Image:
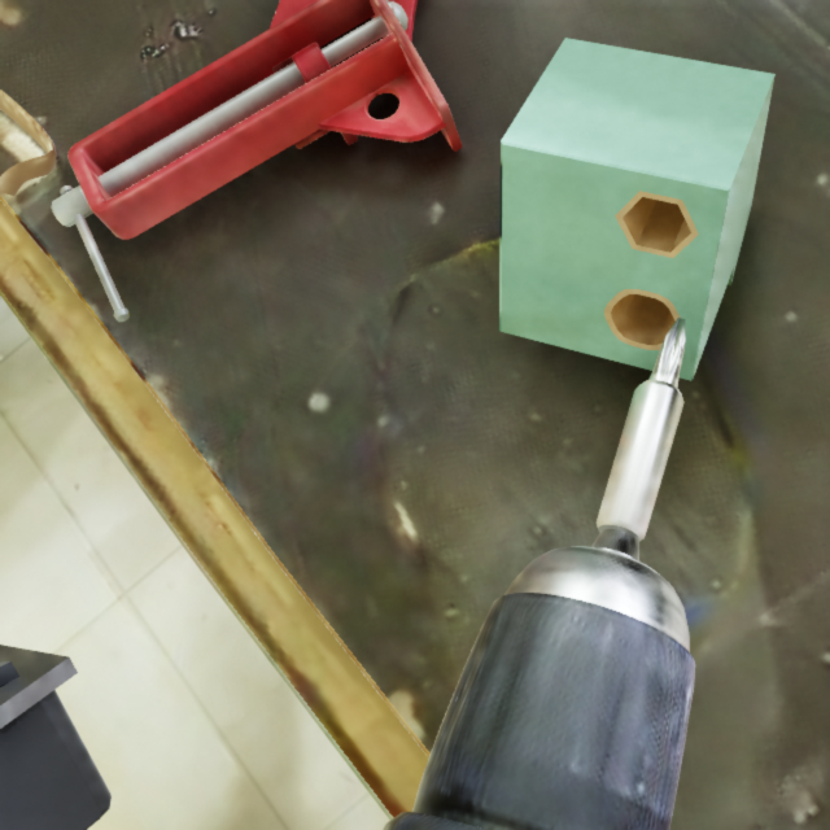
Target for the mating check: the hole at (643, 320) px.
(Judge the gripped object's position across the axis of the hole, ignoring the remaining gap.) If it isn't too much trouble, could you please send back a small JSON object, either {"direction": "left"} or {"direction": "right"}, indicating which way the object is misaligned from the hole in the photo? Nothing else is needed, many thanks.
{"direction": "right"}
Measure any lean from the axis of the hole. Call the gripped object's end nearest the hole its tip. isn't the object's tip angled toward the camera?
yes
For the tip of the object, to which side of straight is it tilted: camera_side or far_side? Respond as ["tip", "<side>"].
["tip", "camera_side"]
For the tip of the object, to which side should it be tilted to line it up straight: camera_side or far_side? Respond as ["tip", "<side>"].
["tip", "far_side"]
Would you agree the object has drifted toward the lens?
Yes
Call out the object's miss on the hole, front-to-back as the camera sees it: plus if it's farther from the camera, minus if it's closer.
-6.8 mm
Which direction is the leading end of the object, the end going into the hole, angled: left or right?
left
